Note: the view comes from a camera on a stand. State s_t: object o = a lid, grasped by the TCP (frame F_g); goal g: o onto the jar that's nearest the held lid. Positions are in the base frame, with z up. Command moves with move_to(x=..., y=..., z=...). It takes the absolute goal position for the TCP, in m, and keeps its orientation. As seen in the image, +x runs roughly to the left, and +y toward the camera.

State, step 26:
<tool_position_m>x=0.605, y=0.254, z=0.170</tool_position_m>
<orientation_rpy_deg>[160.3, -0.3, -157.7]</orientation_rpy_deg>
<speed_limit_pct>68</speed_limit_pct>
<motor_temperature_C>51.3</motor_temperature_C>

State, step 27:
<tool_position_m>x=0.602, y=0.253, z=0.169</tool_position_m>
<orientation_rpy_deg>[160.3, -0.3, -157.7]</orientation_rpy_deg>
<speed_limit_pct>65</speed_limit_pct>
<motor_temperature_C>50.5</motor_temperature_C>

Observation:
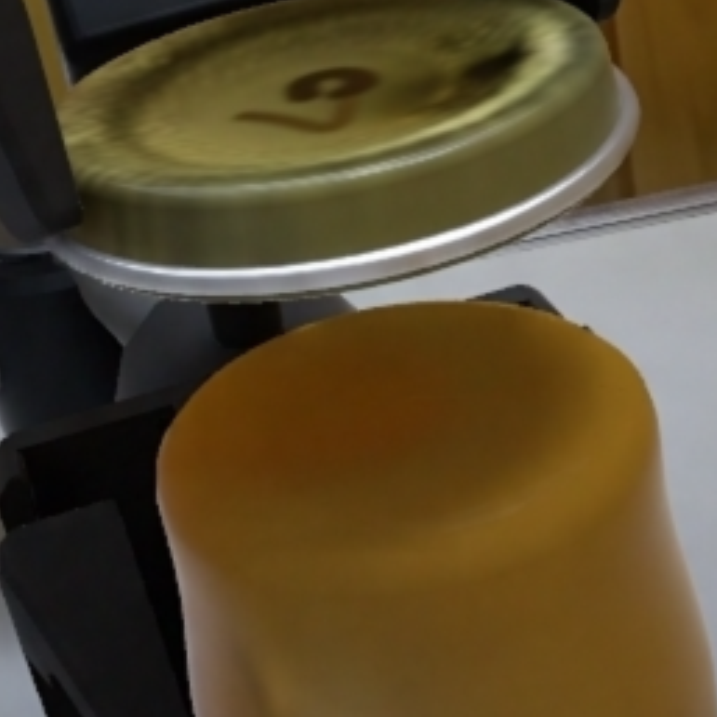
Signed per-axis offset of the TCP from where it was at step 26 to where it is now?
x=-0.003, y=-0.001, z=-0.001
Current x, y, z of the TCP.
x=0.602, y=0.253, z=0.169
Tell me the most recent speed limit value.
65%
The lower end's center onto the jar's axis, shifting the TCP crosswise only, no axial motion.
move_to(x=0.601, y=0.255, z=0.169)
